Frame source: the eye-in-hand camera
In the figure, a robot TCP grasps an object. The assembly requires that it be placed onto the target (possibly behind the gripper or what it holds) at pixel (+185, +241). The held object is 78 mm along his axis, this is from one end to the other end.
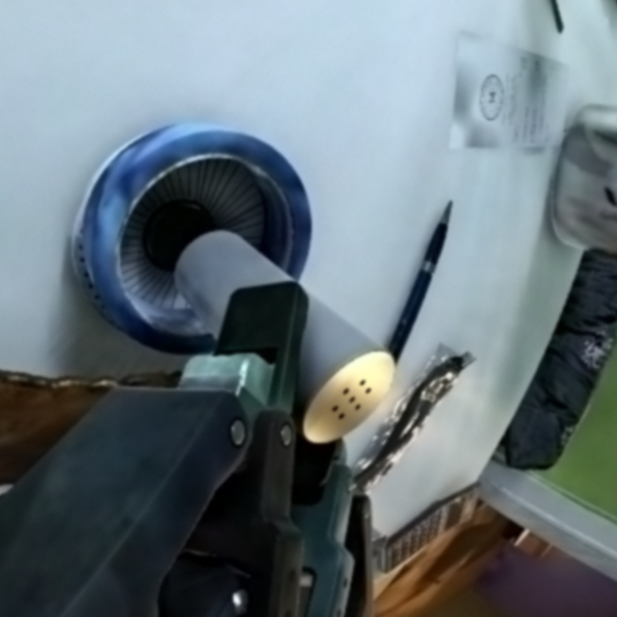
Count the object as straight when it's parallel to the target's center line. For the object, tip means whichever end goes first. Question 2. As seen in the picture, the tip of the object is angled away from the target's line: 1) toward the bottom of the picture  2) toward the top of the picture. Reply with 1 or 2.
2
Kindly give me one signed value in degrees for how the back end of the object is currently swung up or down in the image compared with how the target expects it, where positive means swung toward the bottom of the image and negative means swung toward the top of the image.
+5°
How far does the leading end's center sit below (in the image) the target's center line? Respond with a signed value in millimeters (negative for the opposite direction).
3
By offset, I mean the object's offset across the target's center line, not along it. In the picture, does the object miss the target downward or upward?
It misses downward in the picture.
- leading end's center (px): (213, 269)
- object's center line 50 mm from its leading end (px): (289, 343)
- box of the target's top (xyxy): [151, 207, 217, 274]
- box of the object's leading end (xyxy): [174, 230, 249, 304]
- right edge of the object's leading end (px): (250, 260)
